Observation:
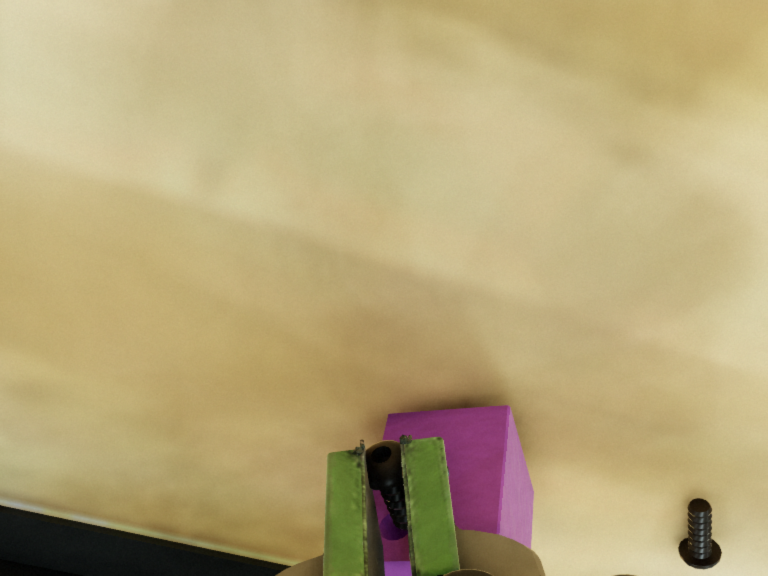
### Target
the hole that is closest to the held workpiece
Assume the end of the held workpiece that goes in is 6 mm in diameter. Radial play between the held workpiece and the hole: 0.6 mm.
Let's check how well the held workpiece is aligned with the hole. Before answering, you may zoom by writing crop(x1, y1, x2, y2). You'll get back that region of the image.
crop(330, 386, 520, 576)
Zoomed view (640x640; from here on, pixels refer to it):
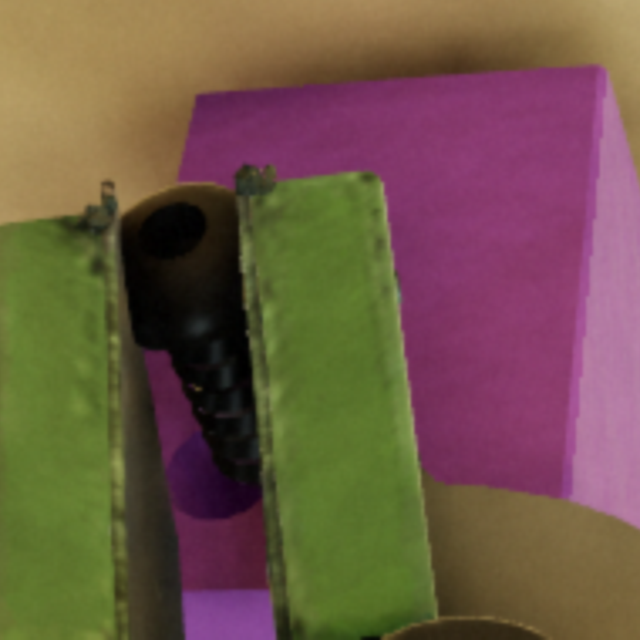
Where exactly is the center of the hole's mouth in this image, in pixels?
(221, 470)
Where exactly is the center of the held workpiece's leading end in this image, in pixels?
(264, 450)
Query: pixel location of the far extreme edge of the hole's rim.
(203, 428)
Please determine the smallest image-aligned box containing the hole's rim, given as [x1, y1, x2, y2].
[165, 422, 278, 520]
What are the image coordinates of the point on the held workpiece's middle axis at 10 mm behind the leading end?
(219, 341)
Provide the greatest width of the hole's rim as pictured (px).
118
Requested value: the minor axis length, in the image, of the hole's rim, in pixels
91
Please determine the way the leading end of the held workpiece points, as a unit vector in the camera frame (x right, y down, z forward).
[0.27, 0.77, 0.58]
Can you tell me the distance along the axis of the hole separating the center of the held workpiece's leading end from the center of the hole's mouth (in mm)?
6.0
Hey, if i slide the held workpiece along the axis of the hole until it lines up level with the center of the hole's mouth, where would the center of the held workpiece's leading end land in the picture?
(291, 514)
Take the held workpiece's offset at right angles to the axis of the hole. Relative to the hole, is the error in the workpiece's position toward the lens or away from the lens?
Toward the lens
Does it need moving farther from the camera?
Yes.
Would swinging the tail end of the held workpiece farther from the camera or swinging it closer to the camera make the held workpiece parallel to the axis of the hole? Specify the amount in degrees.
1° farther
